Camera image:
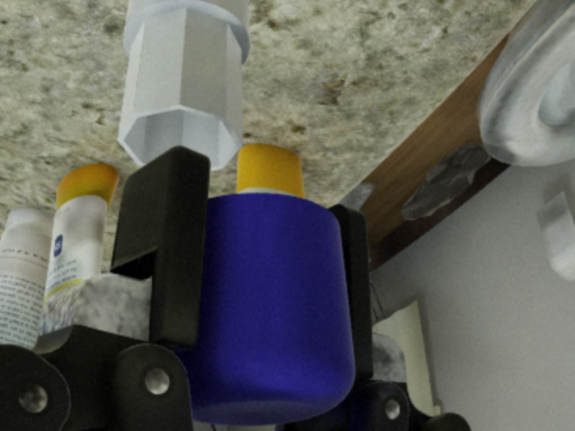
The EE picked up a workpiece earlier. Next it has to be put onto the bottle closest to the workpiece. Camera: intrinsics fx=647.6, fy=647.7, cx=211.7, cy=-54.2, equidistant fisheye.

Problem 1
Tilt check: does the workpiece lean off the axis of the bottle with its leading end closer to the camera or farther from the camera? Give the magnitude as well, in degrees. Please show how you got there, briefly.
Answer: Leading end at (248,239)
30 mm back along its center line: (253,382)
If it were straight, that would be at (248,383)
The difference has a component of 0.7 px closer to the camera
At about 1.34 px/mm, that's 0.7 / 1.34 = 0.5 mm
Its back end leans asin(0.5 / 30) = 1° that way, so its leading end points farther from the camera
Answer: 1 degree farther
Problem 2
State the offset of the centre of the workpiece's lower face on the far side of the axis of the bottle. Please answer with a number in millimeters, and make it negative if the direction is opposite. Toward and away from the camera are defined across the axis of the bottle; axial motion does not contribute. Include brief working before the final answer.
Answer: Leading end at (248,239), bottle at (180,143)
Gap along the axis ≈ 32.1 mm
Pushed straight on, it lands at (247,113)
Its miss has a component of 32.1 px closer to the camera
Scale that way ≈ 2.48 px/mm
Offset = 32.1 / 2.48 = 12.9 mm
Answer: -12.9
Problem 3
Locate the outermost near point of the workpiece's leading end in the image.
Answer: (255,192)
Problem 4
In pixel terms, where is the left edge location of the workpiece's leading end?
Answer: (157,237)
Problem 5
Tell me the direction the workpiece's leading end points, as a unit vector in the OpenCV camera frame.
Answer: [0.00, -0.60, 0.80]
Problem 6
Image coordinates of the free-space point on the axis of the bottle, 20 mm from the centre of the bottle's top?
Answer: (174,215)
